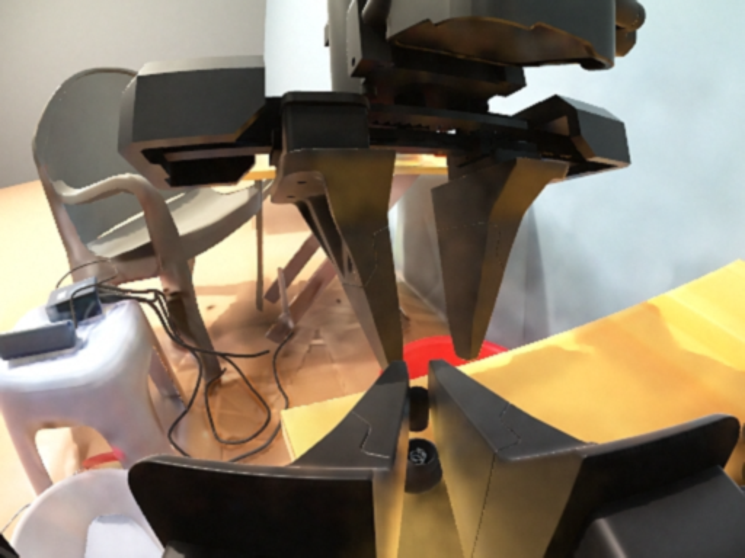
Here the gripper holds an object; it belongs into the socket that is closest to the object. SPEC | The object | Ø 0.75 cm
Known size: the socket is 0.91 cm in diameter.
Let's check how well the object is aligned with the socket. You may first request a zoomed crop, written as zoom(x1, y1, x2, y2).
zoom(350, 350, 500, 500)
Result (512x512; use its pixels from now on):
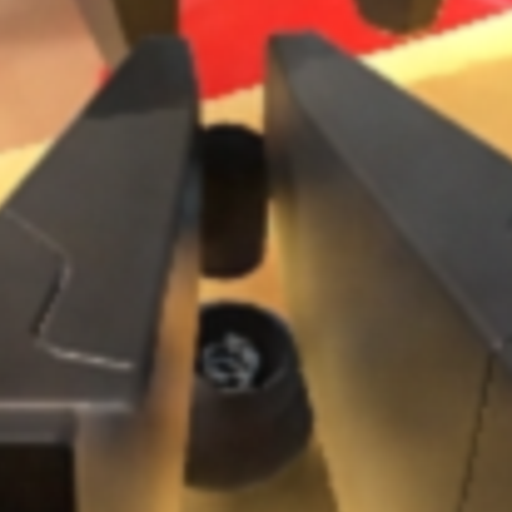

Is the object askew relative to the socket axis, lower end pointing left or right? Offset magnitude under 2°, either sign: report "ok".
right

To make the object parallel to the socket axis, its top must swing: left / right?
right
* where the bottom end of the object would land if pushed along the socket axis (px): (220, 271)
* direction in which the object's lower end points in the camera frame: [0.04, 0.92, 0.40]
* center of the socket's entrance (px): (233, 347)
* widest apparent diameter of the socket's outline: 106 px
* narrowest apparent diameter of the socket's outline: 80 px
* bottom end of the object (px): (223, 253)
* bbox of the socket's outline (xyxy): [181, 307, 285, 388]
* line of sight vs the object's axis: 45.1°

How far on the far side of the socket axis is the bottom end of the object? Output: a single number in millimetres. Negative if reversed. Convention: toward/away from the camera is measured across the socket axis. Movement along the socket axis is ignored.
8.6

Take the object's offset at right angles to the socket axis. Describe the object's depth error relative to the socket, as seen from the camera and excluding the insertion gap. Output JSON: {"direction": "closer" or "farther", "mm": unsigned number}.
{"direction": "farther", "mm": 8.6}
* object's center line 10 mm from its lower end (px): (226, 171)
